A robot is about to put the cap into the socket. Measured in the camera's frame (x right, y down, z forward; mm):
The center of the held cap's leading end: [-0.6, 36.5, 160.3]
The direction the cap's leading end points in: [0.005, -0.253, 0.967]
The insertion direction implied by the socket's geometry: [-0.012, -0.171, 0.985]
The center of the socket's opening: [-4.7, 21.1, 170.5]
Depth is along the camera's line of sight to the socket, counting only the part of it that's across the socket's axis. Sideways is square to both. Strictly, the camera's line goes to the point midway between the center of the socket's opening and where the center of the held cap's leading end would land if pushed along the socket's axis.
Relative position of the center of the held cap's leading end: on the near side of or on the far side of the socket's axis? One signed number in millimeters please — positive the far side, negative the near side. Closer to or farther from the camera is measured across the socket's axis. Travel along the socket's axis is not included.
13

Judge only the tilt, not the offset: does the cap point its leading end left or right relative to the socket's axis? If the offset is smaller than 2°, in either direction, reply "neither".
neither

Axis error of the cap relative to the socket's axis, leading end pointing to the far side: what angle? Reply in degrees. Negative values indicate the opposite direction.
-5

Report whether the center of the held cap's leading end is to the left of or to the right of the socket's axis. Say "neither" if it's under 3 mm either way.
right
